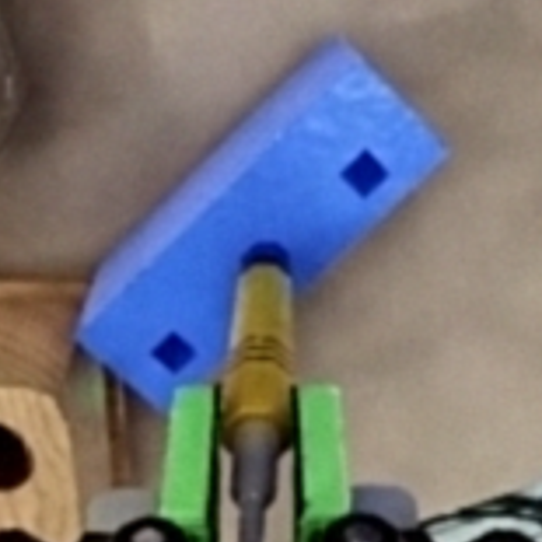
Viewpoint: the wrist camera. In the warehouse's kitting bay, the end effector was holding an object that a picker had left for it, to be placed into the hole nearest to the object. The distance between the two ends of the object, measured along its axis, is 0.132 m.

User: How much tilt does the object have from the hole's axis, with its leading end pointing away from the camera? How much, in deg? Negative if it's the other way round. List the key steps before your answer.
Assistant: Leading end at (265, 275)
50 mm back along its center line: (260, 370)
If it were straight, that would be at (276, 366)
The difference has a component of 3.0 px farther from the camera
At about 4.25 px/mm, that's 3.0 / 4.25 = 0.7 mm
Its back end leans asin(0.7 / 50) = 1° that way, so its leading end points closer to the camera
Answer: -1
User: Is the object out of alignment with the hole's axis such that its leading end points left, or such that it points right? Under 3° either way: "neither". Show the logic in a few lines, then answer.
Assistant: Leading end at (265, 275)
50 mm back along its center line: (260, 370)
If it were straight, that would be at (276, 366)
The difference has a component of 16.4 px left
At about 4.86 px/mm, that's 16.4 / 4.86 = 3.4 mm
Its back end leans asin(3.4 / 50) = 4° that way, so its leading end points right
Answer: Right
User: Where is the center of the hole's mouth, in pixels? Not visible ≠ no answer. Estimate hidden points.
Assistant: (266, 267)
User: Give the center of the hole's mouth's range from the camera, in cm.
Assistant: 22.8 cm
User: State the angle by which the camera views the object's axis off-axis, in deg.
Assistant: 23°
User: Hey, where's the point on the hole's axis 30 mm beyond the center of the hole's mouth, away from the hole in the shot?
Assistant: (272, 314)
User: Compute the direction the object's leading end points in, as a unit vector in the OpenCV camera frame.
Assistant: [0.02, -0.29, 0.96]
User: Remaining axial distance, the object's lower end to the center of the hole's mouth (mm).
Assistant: Unclear at this size: about 0 to 24 mm. A closer look would help.
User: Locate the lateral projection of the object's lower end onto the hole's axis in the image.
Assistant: (267, 275)
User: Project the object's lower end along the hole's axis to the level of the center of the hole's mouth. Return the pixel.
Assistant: (264, 267)
